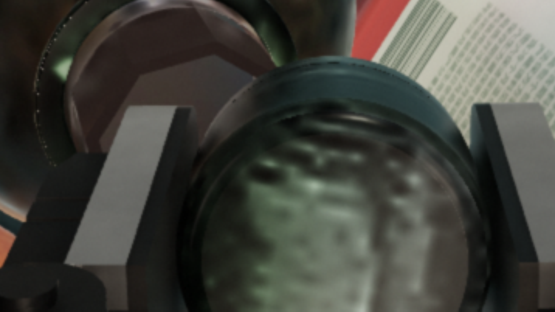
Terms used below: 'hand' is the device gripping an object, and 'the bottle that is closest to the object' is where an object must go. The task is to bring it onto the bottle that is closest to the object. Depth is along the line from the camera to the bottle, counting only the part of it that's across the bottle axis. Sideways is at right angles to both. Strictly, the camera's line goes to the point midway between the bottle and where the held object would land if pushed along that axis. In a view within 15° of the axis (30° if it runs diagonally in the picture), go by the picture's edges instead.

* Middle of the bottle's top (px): (197, 148)
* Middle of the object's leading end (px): (333, 194)
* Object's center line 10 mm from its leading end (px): (334, 228)
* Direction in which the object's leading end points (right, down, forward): [0.02, -0.11, 0.99]
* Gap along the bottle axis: 11.2 mm
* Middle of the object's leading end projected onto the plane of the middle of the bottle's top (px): (305, 153)
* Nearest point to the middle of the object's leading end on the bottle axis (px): (217, 190)
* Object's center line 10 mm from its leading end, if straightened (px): (361, 236)
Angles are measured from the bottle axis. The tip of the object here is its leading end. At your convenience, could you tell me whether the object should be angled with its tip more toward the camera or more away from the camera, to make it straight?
Toward
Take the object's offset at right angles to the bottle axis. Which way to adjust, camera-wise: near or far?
Near.
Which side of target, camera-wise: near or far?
Far.
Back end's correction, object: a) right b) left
a
